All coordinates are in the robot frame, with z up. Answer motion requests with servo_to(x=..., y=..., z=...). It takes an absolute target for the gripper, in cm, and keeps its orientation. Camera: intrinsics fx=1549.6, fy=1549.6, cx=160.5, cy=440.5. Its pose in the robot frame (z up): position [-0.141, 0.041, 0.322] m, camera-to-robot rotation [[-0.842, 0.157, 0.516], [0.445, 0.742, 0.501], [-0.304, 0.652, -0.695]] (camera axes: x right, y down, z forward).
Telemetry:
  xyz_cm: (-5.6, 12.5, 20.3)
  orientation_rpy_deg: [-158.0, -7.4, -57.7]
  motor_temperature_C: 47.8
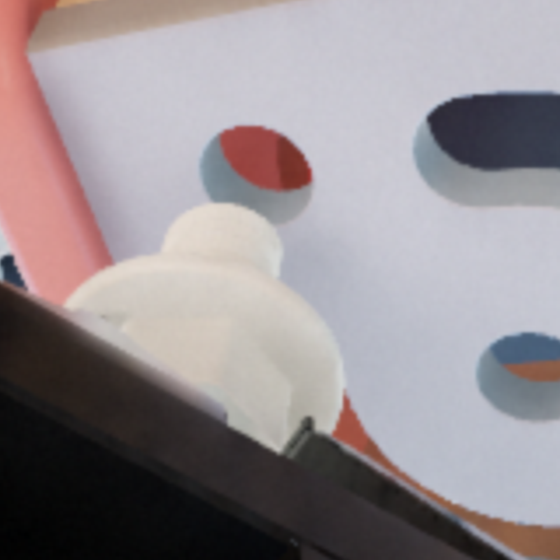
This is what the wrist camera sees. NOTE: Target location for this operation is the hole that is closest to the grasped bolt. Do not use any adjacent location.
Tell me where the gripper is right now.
(-5.6, 12.5, 20.3)
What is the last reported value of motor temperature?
47.8 C
